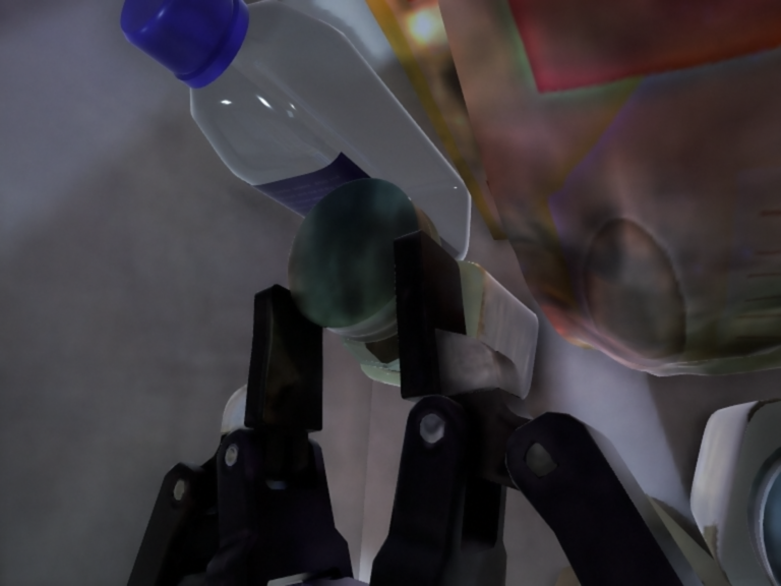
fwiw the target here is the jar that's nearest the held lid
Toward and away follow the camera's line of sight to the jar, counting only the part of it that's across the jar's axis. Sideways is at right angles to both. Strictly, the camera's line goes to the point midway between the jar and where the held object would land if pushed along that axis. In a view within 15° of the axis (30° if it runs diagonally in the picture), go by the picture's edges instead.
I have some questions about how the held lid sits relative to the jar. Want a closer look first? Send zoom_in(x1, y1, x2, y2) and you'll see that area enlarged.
zoom_in(250, 170, 540, 460)
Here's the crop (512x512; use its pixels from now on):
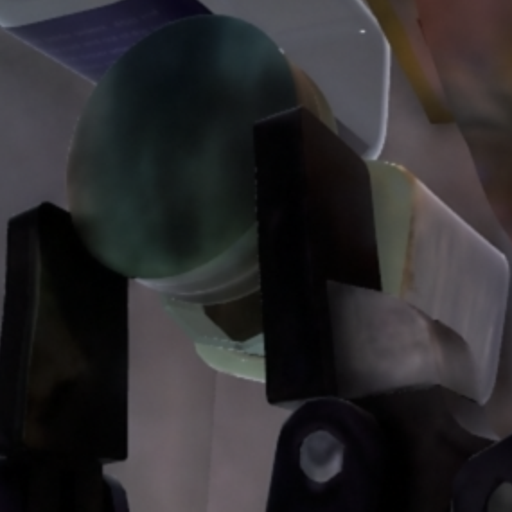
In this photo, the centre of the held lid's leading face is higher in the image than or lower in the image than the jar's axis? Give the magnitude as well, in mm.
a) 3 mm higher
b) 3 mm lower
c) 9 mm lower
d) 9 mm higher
d
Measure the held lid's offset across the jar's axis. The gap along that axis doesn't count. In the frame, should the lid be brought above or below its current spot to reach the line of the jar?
Below
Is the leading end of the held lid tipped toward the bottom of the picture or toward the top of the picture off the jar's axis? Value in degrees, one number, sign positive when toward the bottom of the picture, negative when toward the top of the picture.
3
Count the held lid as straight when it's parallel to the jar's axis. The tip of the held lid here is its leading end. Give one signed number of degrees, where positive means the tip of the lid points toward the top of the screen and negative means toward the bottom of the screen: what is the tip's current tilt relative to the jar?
-3
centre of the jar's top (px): (237, 241)
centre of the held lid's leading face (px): (220, 175)
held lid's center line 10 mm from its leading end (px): (188, 154)
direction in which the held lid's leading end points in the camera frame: [0.49, 0.30, 0.82]
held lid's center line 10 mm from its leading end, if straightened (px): (186, 157)
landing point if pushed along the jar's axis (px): (251, 192)
